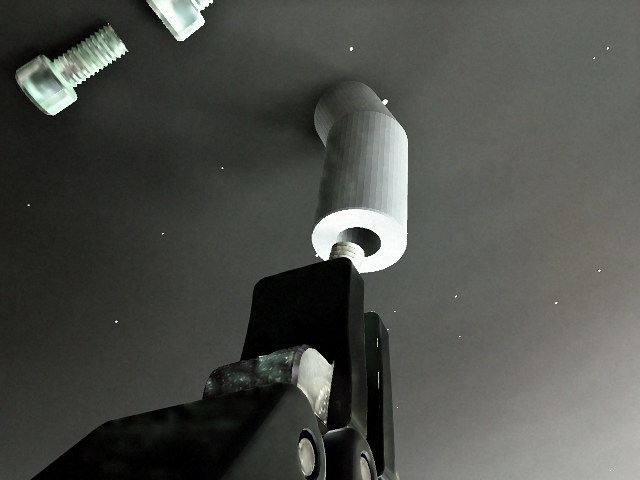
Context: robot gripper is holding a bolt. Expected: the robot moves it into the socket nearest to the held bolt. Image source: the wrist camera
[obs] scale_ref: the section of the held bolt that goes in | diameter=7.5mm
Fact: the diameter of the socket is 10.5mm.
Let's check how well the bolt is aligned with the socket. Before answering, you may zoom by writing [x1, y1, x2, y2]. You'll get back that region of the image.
[290, 200, 400, 310]
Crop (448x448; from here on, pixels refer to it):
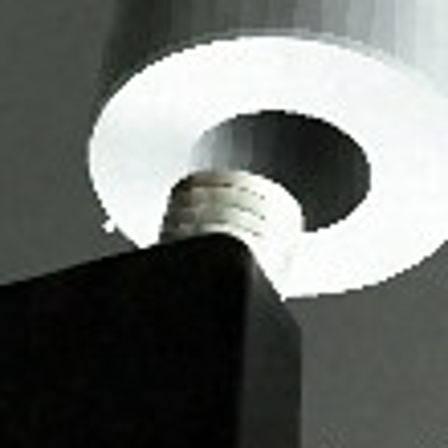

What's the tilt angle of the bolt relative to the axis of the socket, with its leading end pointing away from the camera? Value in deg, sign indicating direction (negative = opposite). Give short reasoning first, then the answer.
Leading end at (235, 212)
10 mm back along its center line: (197, 362)
If it were straight, that would be at (220, 357)
The difference has a component of 8.5 px away from the camera
At about 11.66 px/mm, that's 8.5 / 11.66 = 0.7 mm
Its tail end leans asin(0.7 / 10) = 4° that way, so its leading end points toward the camera
=> -4

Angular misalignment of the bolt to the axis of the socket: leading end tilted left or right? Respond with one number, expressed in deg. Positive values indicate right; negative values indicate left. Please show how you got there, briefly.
Leading end at (235, 212)
10 mm back along its center line: (197, 362)
If it were straight, that would be at (220, 357)
The difference has a component of 22.7 px left
At about 19.21 px/mm, that's 22.7 / 19.21 = 1.2 mm
Its tail end leans asin(1.2 / 10) = 7° that way, so its leading end points right
=> 7
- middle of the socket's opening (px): (279, 174)
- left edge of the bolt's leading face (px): (167, 199)
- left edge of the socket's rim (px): (186, 165)
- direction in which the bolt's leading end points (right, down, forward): [0.23, -0.77, 0.60]
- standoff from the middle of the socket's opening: 5.0 mm
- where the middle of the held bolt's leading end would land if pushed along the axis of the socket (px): (241, 146)
